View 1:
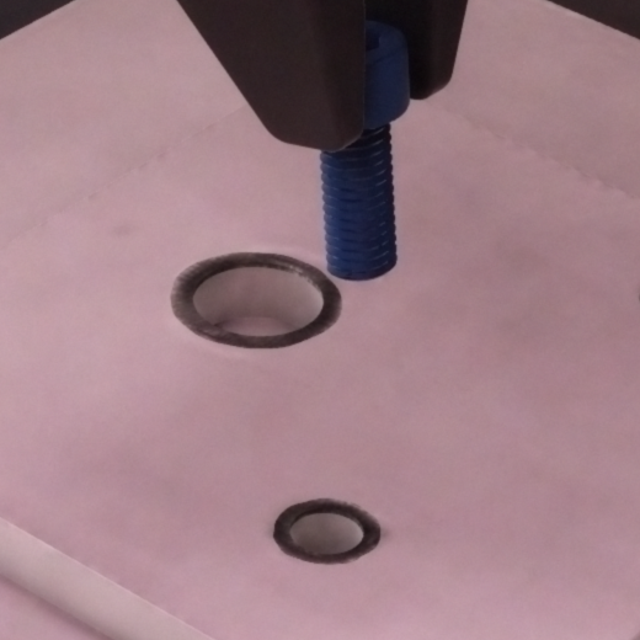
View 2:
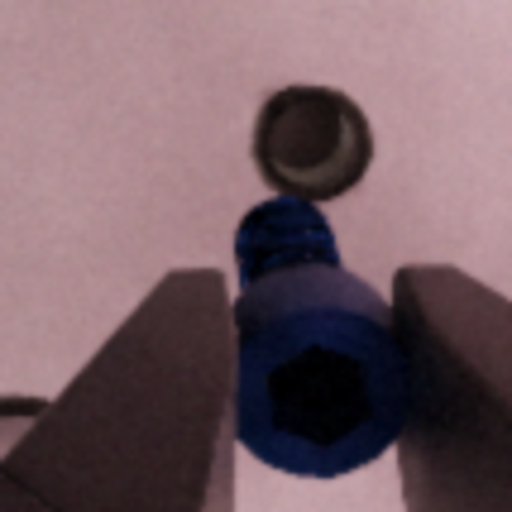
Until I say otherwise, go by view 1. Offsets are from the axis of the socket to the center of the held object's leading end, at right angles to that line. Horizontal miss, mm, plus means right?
2.4 mm

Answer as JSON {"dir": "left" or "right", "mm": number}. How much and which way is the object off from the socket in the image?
{"dir": "right", "mm": 2.4}

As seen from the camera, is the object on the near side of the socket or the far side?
far

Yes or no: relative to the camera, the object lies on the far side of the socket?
Yes

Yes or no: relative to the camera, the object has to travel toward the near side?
Yes

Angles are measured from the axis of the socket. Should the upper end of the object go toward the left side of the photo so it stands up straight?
No

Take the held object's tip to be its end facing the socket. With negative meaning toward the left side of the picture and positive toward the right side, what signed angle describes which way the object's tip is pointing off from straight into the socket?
+6°

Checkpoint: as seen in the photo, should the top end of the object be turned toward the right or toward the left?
right

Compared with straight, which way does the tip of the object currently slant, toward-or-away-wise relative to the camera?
Toward the camera
